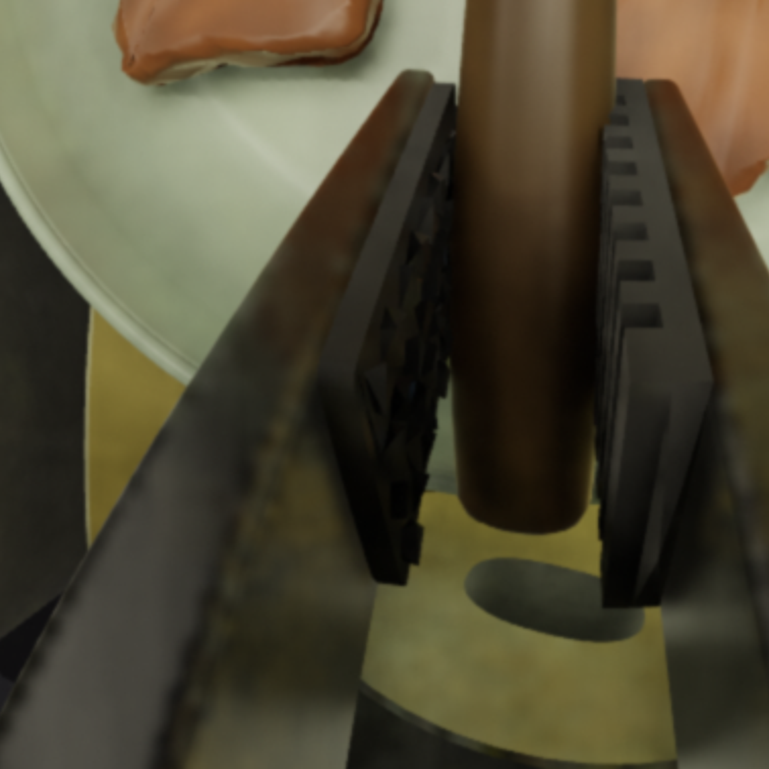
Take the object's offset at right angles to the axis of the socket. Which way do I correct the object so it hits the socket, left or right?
right

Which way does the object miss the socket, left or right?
left

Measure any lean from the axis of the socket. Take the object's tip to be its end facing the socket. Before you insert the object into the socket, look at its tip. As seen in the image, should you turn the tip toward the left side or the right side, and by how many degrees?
The left side, 9 degrees

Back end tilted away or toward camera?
toward

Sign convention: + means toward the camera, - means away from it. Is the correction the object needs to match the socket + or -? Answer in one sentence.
The correction is +.
